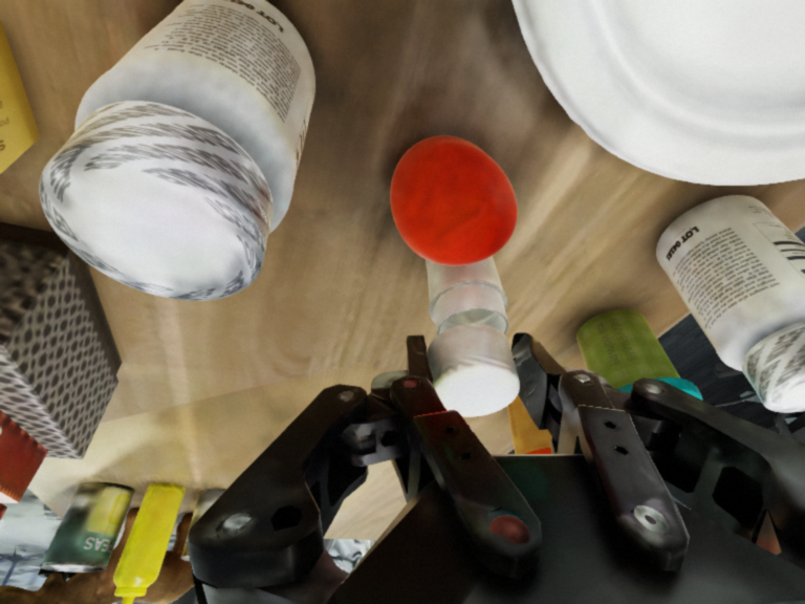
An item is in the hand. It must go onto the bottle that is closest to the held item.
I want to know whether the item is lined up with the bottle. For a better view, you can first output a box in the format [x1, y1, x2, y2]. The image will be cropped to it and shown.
[390, 280, 530, 420]
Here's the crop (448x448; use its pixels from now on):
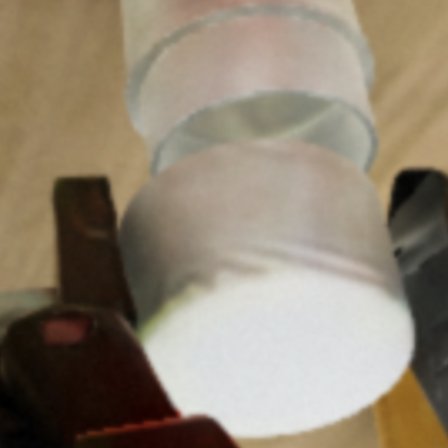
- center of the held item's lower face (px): [248, 230]
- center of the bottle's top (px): [263, 163]
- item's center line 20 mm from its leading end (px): [275, 365]
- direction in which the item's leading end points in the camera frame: [-0.04, -0.68, 0.73]
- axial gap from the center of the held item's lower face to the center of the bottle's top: 9.7 mm
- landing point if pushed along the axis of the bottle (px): [238, 168]
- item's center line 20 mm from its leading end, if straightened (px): [272, 375]
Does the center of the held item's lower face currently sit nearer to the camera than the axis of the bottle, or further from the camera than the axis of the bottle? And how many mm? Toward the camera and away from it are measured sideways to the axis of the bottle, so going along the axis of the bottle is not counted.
further, 0.2 mm
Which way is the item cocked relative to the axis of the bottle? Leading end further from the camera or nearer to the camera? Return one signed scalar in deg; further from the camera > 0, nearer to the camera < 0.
6.0
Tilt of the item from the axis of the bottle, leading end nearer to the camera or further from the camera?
further
